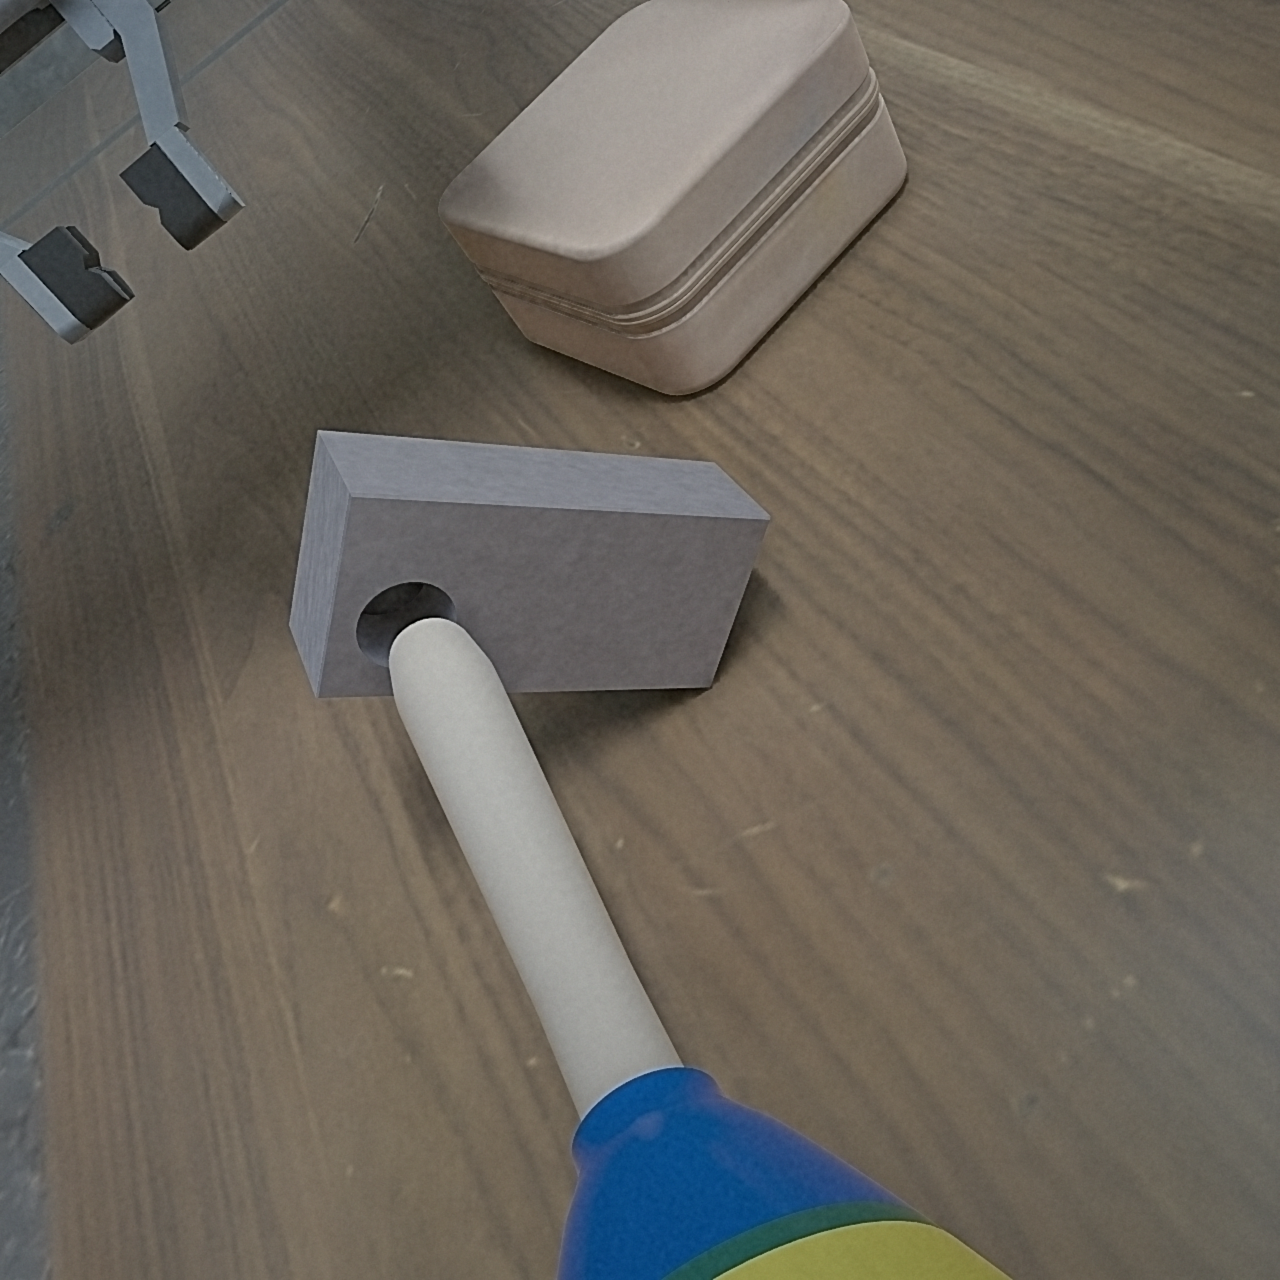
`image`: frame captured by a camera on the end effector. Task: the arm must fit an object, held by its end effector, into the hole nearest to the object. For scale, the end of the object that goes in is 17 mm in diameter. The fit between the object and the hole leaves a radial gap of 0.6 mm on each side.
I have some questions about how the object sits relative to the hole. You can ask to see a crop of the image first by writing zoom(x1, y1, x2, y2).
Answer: zoom(210, 470, 630, 890)
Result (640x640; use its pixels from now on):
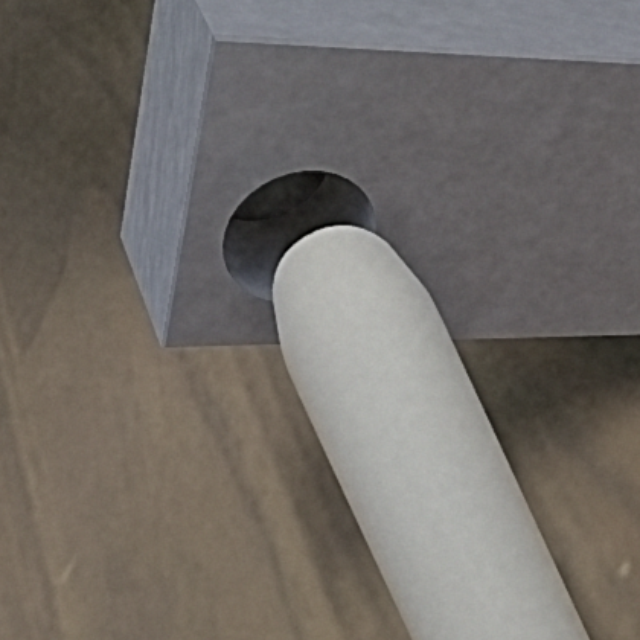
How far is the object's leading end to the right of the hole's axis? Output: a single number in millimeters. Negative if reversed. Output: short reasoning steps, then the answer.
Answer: Leading end at (331, 271), hole at (300, 237)
Gap along the axis ≈ 8.2 mm
Pushed straight in, it lands at (312, 232)
Its miss has a component of 12.4 px to the right
Scale that way ≈ 8.67 px/mm
Offset = 12.4 / 8.67 = 1.4 mm
=> 1.4
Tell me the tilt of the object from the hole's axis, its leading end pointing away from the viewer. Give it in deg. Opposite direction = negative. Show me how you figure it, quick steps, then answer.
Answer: If it were straight, the object would be seen about 38° from end-on
It's seen about 33° from end-on
Its tail end leans 38 - 33 = 5° toward the viewer, so its leading end points away from the viewer
=> 5
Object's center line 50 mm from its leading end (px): (452, 538)
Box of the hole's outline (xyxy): [222, 170, 375, 301]
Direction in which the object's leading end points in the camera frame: [-0.36, -0.49, 0.80]
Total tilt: 6 degrees
